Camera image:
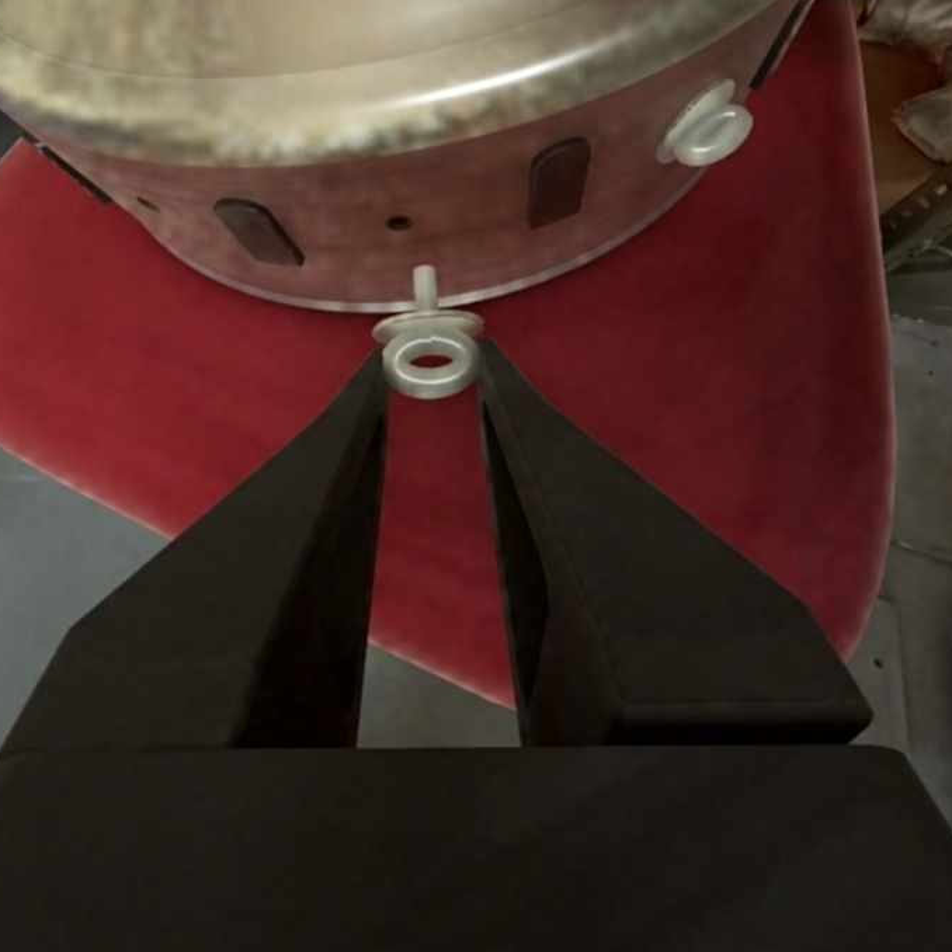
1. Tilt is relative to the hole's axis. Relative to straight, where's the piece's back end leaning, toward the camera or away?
It's leaning away from the camera.
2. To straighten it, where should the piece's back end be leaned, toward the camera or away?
It should be leaned toward the camera.
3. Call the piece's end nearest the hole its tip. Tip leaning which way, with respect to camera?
Toward the camera.
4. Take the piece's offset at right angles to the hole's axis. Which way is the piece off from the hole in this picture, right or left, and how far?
Right, 6.0 mm
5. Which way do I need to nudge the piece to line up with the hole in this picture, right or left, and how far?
Left, 6.0 mm
